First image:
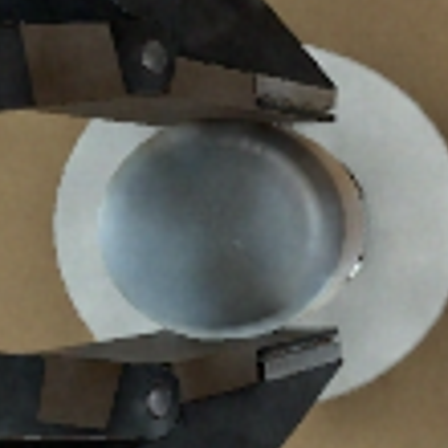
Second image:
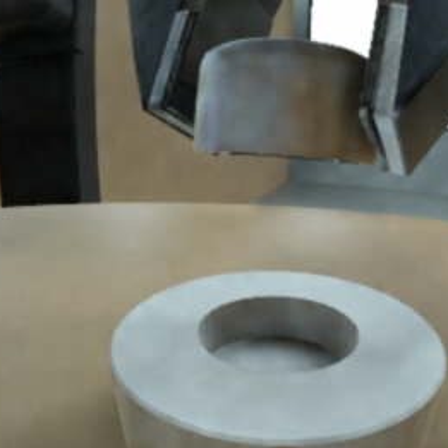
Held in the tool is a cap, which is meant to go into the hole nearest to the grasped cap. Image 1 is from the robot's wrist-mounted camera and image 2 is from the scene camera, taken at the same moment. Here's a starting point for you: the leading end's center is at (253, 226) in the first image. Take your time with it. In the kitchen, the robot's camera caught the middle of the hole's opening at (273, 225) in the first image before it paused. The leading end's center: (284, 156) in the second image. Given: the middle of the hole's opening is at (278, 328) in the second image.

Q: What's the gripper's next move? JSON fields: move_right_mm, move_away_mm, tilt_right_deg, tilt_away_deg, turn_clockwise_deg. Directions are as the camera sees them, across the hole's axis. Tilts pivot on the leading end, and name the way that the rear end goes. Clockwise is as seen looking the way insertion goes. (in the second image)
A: {"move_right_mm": 0.1, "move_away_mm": 0.8, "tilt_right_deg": -3, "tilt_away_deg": -6, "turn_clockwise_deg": 0}
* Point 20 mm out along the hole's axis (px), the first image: (260, 226)
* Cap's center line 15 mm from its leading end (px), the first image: (226, 228)
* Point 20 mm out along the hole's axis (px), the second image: (281, 234)
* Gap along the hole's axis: 35 mm
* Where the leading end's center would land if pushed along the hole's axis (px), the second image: (278, 330)
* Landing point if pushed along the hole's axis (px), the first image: (278, 224)
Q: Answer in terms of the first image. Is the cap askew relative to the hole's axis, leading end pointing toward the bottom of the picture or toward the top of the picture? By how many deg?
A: 0 deg
